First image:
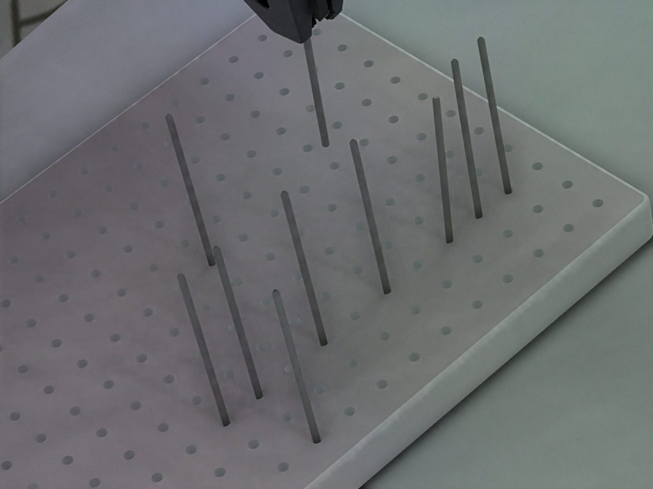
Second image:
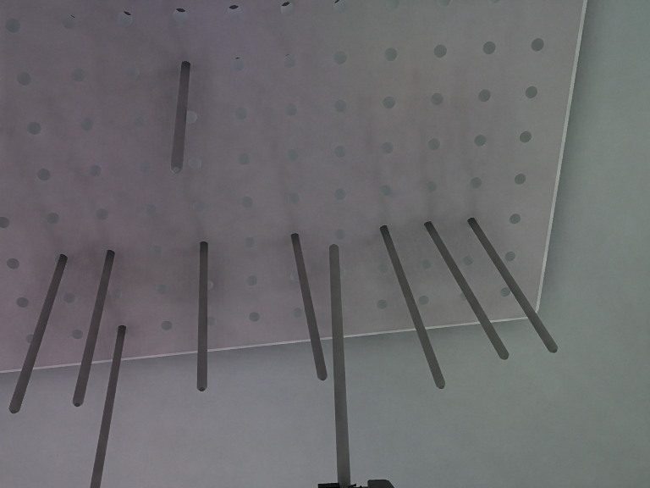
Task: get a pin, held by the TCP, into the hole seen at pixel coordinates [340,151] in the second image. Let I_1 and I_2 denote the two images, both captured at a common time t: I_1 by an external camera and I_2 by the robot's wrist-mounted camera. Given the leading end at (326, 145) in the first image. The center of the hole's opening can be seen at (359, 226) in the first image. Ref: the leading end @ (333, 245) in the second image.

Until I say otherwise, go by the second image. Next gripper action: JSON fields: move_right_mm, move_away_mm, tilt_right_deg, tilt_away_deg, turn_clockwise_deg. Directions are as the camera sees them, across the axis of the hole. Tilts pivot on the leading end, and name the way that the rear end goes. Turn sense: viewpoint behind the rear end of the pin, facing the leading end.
{"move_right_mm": 6.7, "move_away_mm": -1.5, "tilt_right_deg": 10, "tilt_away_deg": -11, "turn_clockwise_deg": 0}
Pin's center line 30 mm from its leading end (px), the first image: (312, 68)
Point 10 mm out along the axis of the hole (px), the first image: (352, 195)
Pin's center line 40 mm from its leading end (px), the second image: (342, 451)
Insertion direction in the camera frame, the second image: [-0.13, -0.49, 0.86]
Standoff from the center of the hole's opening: 32.7 mm
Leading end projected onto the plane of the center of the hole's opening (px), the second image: (311, 168)
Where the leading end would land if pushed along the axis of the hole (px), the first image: (350, 247)
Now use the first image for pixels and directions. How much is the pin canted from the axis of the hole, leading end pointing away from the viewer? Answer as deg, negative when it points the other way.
14
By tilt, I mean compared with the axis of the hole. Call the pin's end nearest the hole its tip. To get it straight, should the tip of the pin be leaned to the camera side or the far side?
Lean it 14° to the camera side.
